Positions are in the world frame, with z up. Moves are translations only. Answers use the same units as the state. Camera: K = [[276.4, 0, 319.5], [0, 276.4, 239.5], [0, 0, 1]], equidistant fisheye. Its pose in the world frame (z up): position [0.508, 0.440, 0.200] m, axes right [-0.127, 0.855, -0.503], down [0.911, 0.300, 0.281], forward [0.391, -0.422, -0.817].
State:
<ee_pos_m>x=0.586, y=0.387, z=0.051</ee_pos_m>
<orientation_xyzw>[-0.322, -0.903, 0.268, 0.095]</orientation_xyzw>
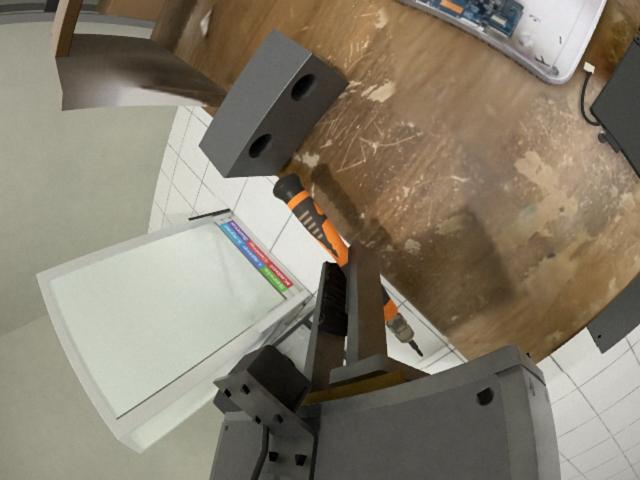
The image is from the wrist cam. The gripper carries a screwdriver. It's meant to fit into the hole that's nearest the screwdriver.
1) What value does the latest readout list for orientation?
[-0.322, -0.903, 0.268, 0.095]
